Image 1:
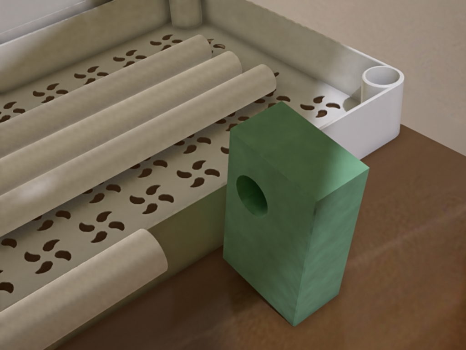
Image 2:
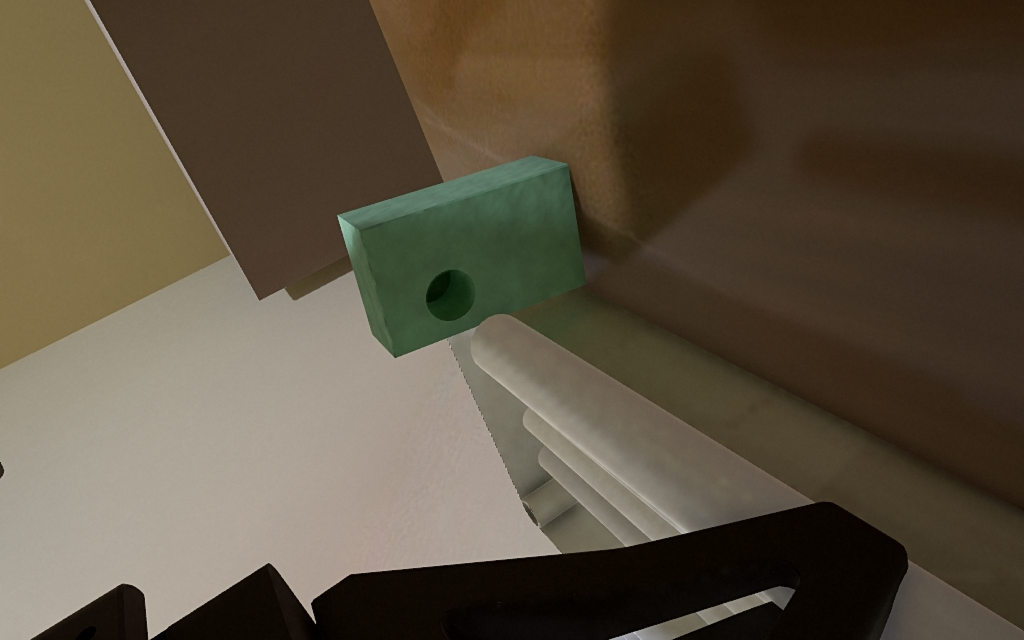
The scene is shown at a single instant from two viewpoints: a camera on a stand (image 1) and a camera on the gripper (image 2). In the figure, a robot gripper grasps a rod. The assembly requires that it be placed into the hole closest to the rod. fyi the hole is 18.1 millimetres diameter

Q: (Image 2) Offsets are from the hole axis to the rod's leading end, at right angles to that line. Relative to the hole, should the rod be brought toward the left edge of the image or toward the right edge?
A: It should be brought toward the right edge.
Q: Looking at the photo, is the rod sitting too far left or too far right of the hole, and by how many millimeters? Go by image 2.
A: Too far left, 5.4 mm
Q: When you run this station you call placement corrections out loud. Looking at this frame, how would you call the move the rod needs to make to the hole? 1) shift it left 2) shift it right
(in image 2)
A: 2
